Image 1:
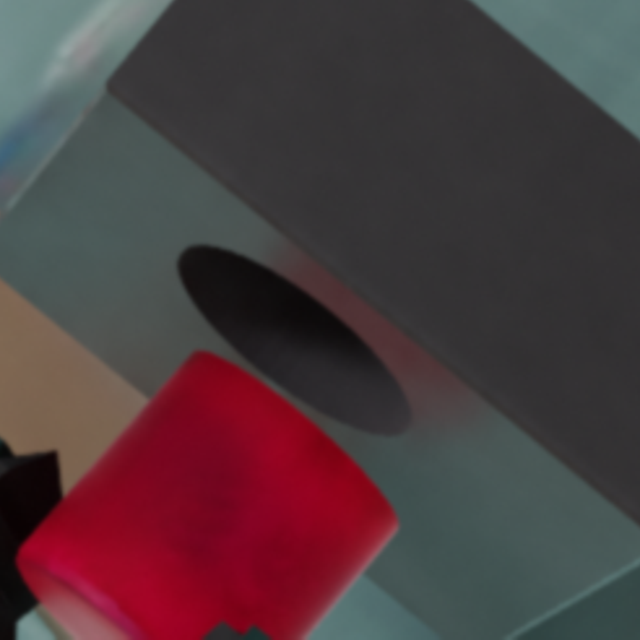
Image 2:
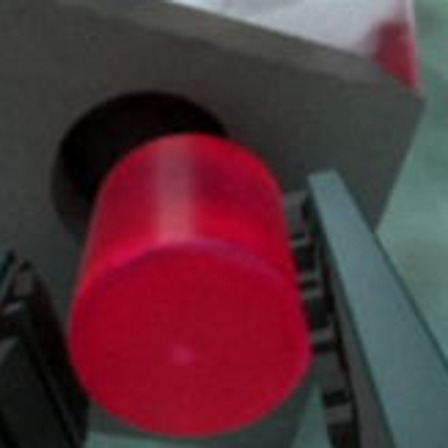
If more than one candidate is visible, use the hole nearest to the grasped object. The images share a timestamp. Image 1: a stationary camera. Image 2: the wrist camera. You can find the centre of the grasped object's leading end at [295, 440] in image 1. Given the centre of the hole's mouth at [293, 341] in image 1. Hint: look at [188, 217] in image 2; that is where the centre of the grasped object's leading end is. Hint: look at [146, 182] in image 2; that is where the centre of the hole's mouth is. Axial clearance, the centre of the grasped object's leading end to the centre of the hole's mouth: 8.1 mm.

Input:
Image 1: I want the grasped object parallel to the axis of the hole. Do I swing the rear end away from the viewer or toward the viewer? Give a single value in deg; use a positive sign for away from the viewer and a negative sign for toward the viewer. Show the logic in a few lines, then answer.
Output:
If it were straight, the grasped object would be seen about 73° from end-on
It's seen about 79° from end-on
Its rear end leans 79 - 73 = 6° away from the viewer, so its leading end points toward the viewer
Answer: -6

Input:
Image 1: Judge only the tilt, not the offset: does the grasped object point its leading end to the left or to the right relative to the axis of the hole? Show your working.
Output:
Leading end at [295, 440]
20 mm back along its center line: [169, 584]
If it were straight, that would be at [180, 587]
The difference has a component of 10.8 px to the left
At about 9.68 px/mm, that's 10.8 / 9.68 = 1.1 mm
Its rear end leans asin(1.1 / 20) = 3° that way, so its leading end points to the right
Answer: right
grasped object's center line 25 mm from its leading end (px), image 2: [188, 330]
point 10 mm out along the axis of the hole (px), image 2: [147, 209]
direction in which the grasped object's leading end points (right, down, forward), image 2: [-0.07, -0.39, 0.92]
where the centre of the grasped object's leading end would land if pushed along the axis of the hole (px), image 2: [184, 194]
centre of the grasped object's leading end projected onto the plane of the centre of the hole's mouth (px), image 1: [340, 382]

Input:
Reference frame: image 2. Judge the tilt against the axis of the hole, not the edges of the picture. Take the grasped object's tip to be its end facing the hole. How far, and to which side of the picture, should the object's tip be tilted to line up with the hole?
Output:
5° to the left

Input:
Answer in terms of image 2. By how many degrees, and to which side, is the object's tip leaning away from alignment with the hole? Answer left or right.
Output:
5 degrees, right
